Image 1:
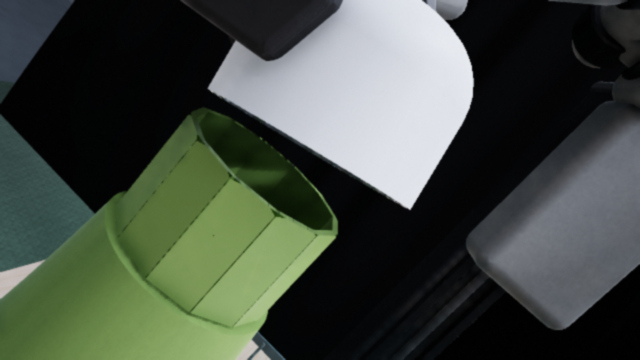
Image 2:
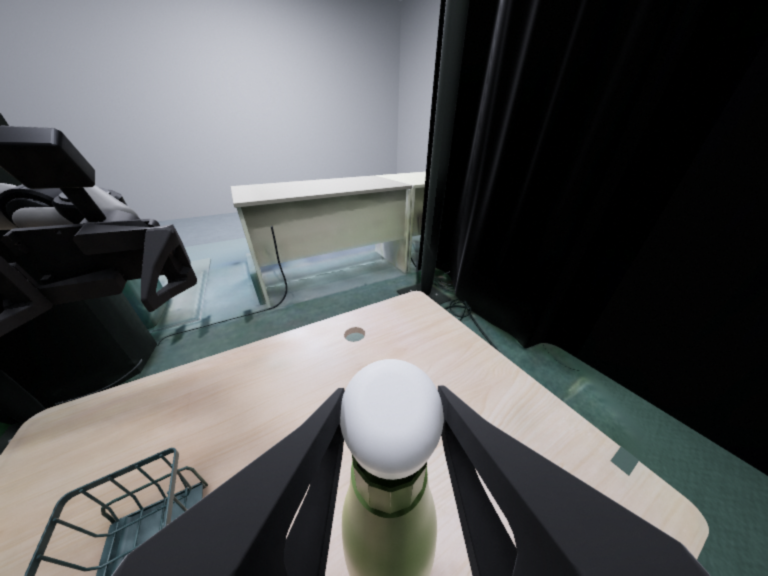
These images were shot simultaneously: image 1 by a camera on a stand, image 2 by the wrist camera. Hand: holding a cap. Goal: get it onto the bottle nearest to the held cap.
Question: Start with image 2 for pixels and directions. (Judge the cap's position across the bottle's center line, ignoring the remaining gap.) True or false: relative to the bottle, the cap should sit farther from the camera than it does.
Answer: False
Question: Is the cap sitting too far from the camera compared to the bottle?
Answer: Yes
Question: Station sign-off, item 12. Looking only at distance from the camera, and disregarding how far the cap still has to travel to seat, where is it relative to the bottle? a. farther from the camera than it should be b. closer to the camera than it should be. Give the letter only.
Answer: a
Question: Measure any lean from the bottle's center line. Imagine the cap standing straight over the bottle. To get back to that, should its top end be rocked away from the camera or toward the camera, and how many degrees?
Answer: Away from the camera, 15.3 degrees.
